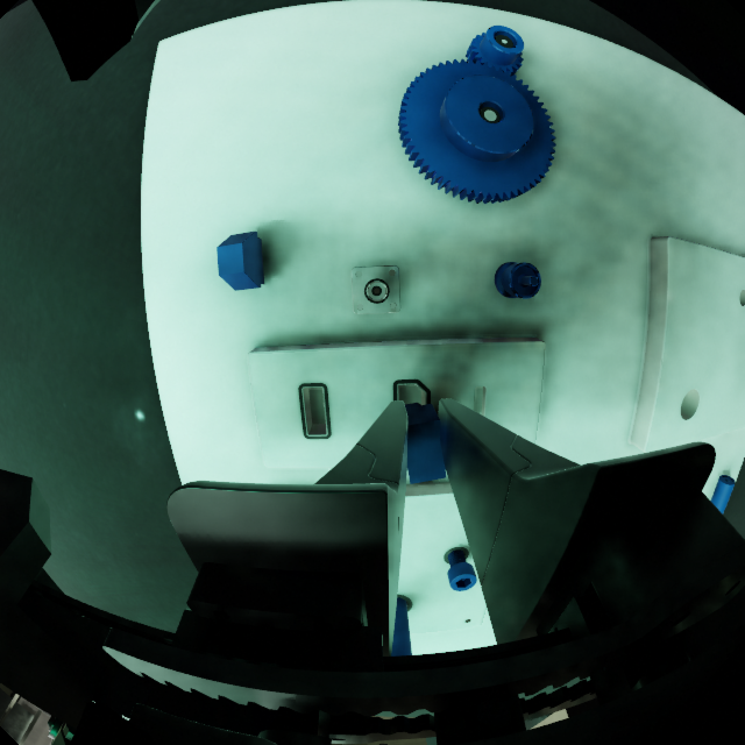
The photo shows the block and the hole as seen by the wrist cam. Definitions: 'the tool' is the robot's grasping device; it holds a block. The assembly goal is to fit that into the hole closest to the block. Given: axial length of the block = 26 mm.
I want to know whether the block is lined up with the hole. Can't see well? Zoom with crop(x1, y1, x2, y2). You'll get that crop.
crop(340, 350, 460, 470)
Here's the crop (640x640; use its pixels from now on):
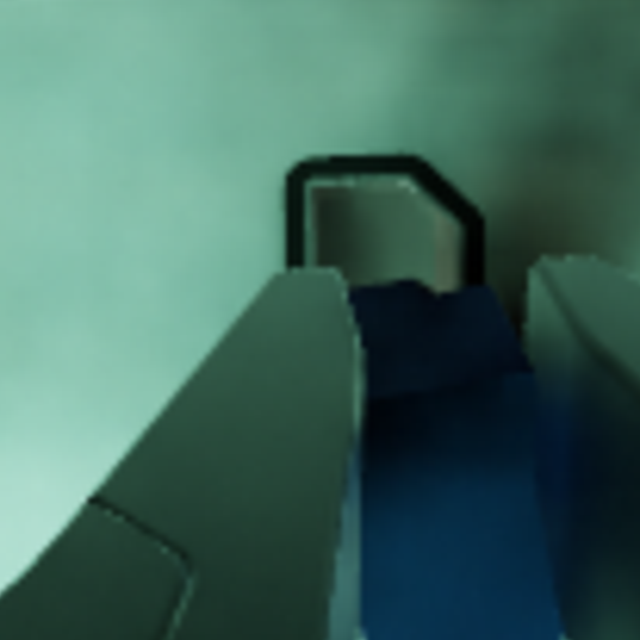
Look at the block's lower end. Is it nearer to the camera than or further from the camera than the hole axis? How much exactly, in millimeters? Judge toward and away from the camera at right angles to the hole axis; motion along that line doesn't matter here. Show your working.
Leading end at (404, 388), hole at (385, 307)
Gap along the axis ≈ 0.8 mm
Pushed straight in, it lands at (402, 384)
Its miss has a component of 78.8 px further from the camera
Scale that way ≈ 12.73 px/mm
Offset = 78.8 / 12.73 = 6.2 mm
=> further, 6.2 mm
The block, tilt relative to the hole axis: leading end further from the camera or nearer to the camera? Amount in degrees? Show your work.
If it were straight, the block would be seen about 24° from end-on
It's seen about 23° from end-on
Its tail end leans 24 - 23 = 1° nearer to the camera, so its leading end points further from the camera
=> further, 1°
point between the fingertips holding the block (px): (410, 350)
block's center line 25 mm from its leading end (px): (450, 540)
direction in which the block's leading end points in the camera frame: [0.00, -0.23, 0.97]
